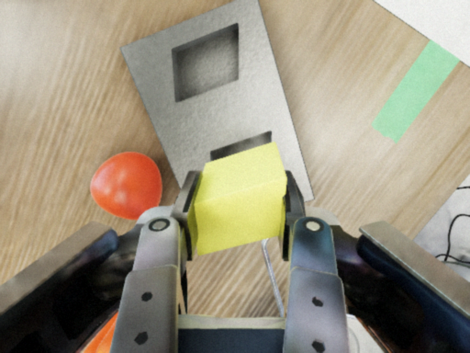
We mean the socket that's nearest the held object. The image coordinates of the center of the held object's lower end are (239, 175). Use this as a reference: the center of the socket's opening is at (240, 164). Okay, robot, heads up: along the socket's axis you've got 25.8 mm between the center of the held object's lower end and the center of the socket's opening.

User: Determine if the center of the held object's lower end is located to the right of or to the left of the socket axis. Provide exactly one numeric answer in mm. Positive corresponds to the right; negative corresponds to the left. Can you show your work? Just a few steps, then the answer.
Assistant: Leading end at (239, 175), socket at (240, 164)
Gap along the axis ≈ 25.8 mm
Pushed straight in, it lands at (239, 164)
Its miss has a component of 0.8 px to the left
Scale that way ≈ 1.55 px/mm
Offset = 0.8 / 1.55 = 0.5 mm
So: -0.5

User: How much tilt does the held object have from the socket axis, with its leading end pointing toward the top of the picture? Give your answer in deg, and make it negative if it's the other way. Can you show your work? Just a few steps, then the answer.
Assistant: Leading end at (239, 175)
30 mm back along its center line: (238, 206)
If it were straight, that would be at (239, 194)
The difference has a component of 12.1 px toward the bottom of the picture
At about 2.1 px/mm, that's 12.1 / 2.1 = 5.8 mm
Its back end leans asin(5.8 / 30) = 11° that way, so its leading end points toward the top of the picture
So: +11

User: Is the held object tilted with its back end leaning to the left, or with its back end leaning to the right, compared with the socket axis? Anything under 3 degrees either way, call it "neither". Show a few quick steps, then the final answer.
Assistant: Leading end at (239, 175)
30 mm back along its center line: (238, 206)
If it were straight, that would be at (239, 194)
The difference has a component of 0.7 px to the left
At about 2.25 px/mm, that's 0.7 / 2.25 = 0.3 mm
Its back end leans asin(0.3 / 30) = 1° that way, so its leading end points to the right
So: neither

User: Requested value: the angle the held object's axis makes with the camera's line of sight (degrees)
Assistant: 27

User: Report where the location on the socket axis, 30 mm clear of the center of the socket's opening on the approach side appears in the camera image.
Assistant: (240, 177)
